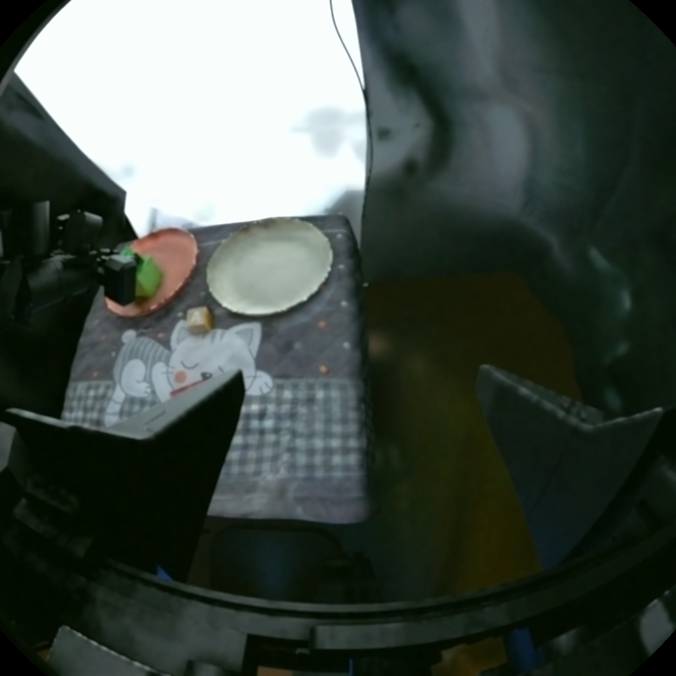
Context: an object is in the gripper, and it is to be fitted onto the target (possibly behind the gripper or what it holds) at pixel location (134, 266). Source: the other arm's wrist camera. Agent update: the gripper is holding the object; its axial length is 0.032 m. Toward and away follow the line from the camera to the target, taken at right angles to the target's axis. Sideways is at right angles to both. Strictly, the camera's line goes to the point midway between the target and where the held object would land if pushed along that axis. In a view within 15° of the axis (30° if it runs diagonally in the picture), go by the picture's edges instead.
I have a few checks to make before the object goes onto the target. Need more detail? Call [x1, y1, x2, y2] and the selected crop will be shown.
[90, 230, 190, 330]
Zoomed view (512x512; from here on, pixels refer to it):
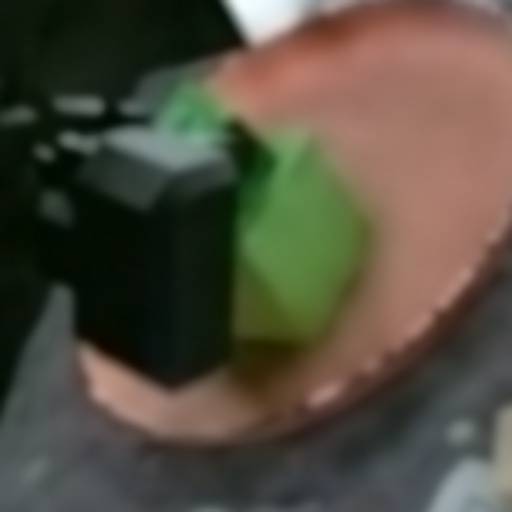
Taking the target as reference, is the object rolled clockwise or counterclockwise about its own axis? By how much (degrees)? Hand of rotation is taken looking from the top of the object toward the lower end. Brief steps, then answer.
Across its lower end, its midline runs from (199, 219) to (259, 142)
Matched to the target, that would run from (211, 223) to (246, 138)
So it's rolled about 23° clockwise
=> clockwise, 23°
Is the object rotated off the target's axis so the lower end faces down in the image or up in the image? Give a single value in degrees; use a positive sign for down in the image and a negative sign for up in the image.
-6
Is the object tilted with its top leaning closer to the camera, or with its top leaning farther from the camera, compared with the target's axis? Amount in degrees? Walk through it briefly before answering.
Lower end at (229, 180)
30 mm back along its center line: (182, 135)
If it were straight, that would be at (184, 121)
The difference has a component of 7.9 px closer to the camera
At about 1.6 px/mm, that's 7.9 / 1.6 = 4.9 mm
Its top leans asin(4.9 / 30) = 9° that way, so its lower end points farther from the camera
=> closer, 9°
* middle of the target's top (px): (225, 188)
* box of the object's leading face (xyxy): [175, 123, 285, 239]
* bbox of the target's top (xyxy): [143, 130, 311, 251]
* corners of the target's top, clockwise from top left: (210, 130), (311, 130), (244, 251), (143, 246)
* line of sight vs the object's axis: 46°
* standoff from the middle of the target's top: 5.6 mm
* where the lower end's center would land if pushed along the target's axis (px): (237, 191)
